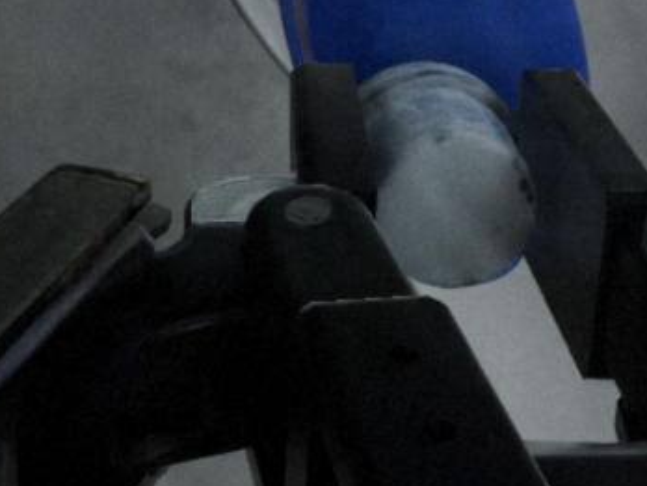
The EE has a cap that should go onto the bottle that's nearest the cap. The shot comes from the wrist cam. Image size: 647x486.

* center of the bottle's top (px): (471, 123)
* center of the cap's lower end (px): (420, 155)
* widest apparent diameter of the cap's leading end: 194 px
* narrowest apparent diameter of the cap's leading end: 184 px
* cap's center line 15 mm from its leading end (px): (441, 188)
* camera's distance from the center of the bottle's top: 18.7 cm
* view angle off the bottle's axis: 15°
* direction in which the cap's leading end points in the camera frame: [-0.04, -0.21, 0.98]
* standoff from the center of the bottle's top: 5.8 mm
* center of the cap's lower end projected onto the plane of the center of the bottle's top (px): (415, 145)

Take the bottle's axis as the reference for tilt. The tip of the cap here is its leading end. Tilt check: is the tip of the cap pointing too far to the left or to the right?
left

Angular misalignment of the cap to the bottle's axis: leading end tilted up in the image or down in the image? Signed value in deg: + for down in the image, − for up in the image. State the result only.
-1

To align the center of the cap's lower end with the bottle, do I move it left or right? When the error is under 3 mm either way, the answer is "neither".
right

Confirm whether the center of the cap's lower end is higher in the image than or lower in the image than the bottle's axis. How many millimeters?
3.1 mm lower

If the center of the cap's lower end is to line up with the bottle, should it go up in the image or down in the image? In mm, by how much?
3.1 mm up
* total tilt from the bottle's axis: 4°
